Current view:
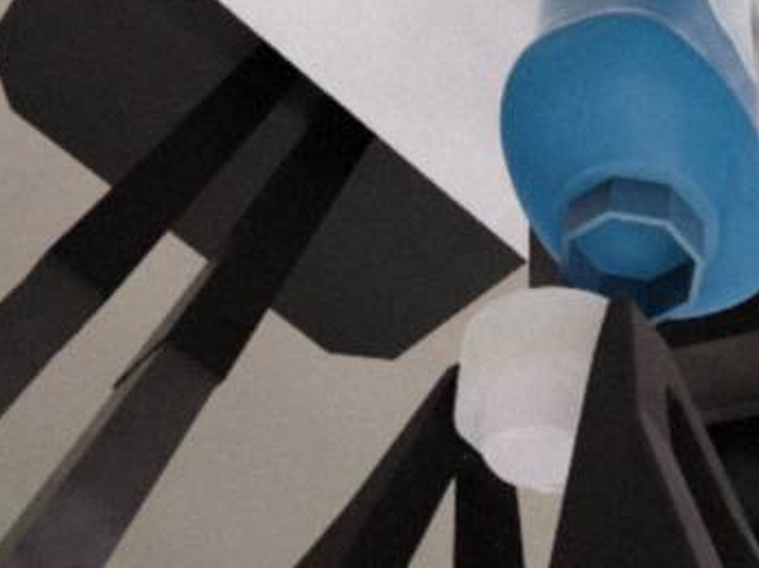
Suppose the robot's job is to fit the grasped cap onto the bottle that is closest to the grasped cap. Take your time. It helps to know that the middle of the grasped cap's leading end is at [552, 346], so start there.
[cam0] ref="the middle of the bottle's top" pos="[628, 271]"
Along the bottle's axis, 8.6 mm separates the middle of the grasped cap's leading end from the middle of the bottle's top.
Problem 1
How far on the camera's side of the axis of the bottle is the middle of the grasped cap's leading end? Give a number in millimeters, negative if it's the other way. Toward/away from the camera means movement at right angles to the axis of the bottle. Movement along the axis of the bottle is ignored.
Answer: -12.1

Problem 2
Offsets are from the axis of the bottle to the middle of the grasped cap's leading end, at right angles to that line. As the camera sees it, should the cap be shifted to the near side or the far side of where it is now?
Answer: the near side

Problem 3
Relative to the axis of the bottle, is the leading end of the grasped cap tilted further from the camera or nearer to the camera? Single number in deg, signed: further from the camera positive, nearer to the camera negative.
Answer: -7.5

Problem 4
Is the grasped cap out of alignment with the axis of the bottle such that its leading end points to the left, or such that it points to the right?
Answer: Left

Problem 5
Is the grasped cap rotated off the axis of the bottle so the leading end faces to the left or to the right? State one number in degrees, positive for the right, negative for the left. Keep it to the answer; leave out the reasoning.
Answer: -9.9
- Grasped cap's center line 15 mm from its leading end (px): [554, 427]
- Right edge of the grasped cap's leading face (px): [642, 349]
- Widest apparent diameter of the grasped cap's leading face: 180 px
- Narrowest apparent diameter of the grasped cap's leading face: 111 px
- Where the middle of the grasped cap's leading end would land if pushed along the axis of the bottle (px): [558, 310]
